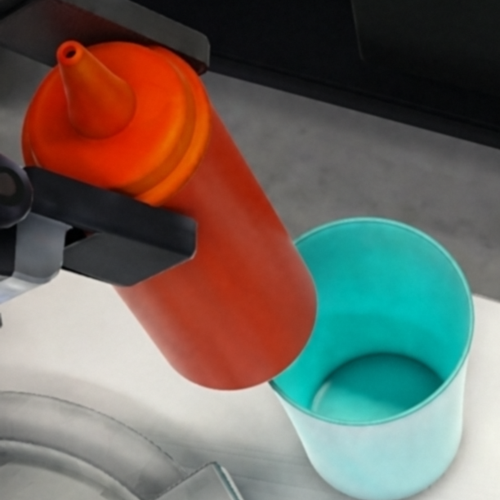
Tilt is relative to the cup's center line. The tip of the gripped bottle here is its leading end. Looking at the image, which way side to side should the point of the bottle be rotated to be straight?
Left
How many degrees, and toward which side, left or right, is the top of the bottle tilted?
7 degrees, left
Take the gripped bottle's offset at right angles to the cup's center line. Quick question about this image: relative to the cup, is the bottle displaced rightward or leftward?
It's displaced leftward.
